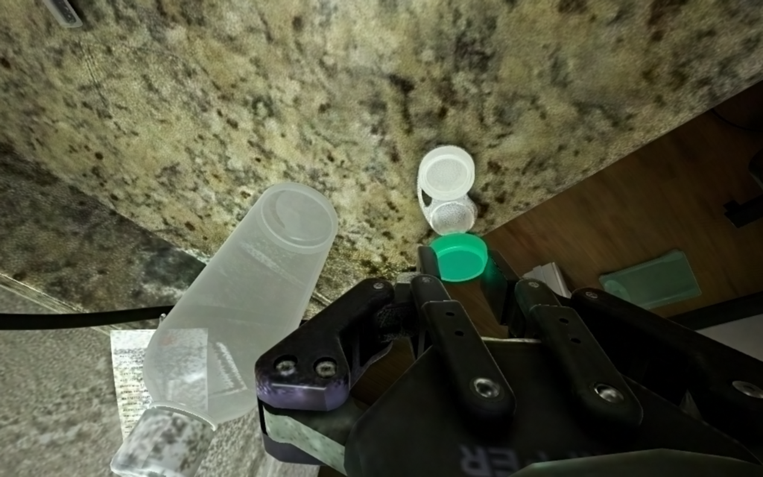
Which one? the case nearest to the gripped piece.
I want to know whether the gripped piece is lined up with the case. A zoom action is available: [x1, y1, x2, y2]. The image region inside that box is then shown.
[360, 140, 520, 300]
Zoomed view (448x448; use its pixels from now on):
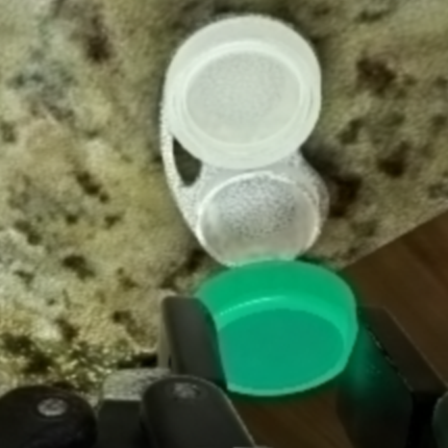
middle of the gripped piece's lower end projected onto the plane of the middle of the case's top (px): (263, 197)
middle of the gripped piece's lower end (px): (269, 314)
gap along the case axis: 37.1 mm
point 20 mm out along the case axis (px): (259, 283)
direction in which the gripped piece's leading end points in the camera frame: [0.05, -0.75, 0.66]

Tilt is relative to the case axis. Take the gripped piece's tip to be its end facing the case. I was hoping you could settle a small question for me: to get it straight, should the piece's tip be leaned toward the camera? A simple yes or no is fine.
No

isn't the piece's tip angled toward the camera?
yes

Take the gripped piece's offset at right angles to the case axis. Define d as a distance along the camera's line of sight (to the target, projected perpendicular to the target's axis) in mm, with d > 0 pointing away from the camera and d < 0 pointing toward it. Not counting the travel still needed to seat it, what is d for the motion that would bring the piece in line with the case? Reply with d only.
7.3

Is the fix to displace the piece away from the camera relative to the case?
Yes
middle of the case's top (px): (256, 224)
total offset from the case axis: 7.5 mm
